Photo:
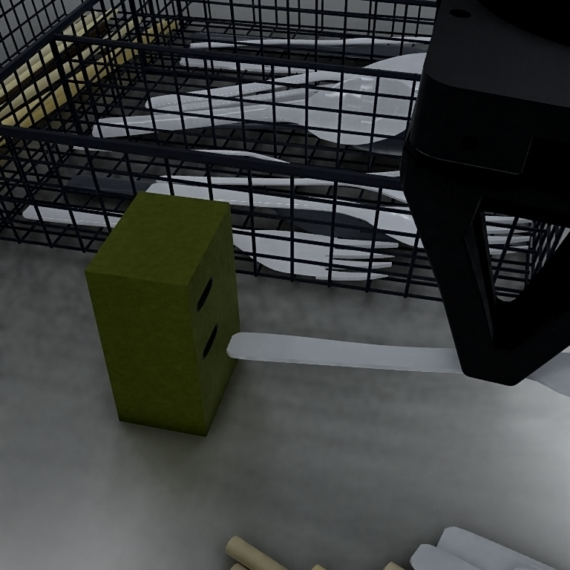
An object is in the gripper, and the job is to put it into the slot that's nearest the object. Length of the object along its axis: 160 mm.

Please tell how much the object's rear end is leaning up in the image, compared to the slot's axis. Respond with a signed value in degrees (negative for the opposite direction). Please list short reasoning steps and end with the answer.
Leading end at (229, 344)
50 mm back along its center line: (395, 356)
If it were straight, that would be at (395, 370)
The difference has a component of 13.8 px up in the image
At about 3.51 px/mm, that's 13.8 / 3.51 = 3.9 mm
Its rear end leans asin(3.9 / 50) = 4° that way, so its leading end points down in the image
Answer: 4
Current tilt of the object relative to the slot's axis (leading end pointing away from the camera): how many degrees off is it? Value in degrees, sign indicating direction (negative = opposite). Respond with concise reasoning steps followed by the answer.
If it were straight, the object would be seen about 75° from end-on
It's seen about 70° from end-on
Its rear end leans 75 - 70 = 5° towards the camera, so its leading end points away from the camera
Answer: 5
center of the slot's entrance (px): (210, 342)
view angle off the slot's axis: 74°
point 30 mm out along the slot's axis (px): (307, 357)
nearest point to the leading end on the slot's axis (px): (229, 345)
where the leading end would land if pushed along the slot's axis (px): (210, 341)
